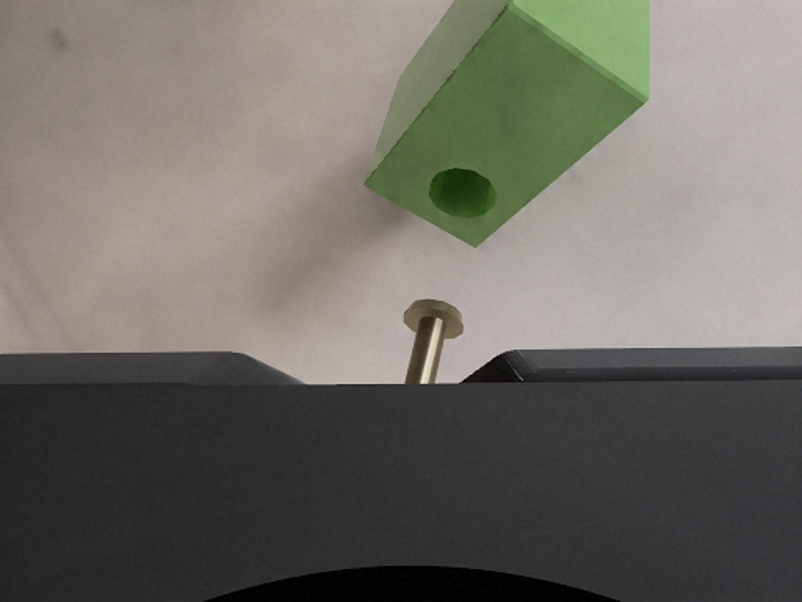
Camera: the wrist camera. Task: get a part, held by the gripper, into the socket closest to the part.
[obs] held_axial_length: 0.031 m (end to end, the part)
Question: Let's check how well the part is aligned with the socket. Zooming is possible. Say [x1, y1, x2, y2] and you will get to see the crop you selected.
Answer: [290, 70, 650, 430]
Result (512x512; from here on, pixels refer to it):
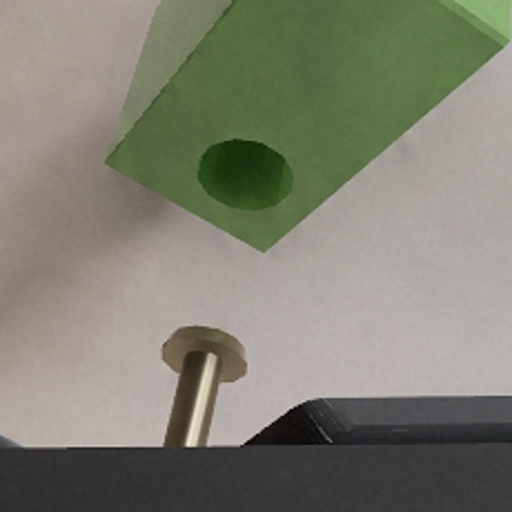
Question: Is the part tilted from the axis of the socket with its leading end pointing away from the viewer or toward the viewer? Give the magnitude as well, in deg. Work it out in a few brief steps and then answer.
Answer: If it were straight, the part would be seen about 55° from end-on
It's seen about 60° from end-on
Its back end leans 60 - 55 = 5° away from the viewer, so its leading end points toward the viewer
Final answer: toward, 5°
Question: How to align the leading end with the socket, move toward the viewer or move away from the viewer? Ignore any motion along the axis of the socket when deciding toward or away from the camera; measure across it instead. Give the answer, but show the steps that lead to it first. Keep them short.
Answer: Leading end at (208,339), socket at (244,176)
Gap along the axis ≈ 28.7 mm
Pushed straight in, it lands at (246,167)
Its miss has a component of 8.8 px toward the viewer
Scale that way ≈ 5.33 px/mm
Offset = 8.8 / 5.33 = 1.7 mm
Final answer: away
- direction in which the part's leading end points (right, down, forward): [0.22, -0.84, 0.50]
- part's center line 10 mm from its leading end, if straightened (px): (192,411)
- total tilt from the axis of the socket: 5°
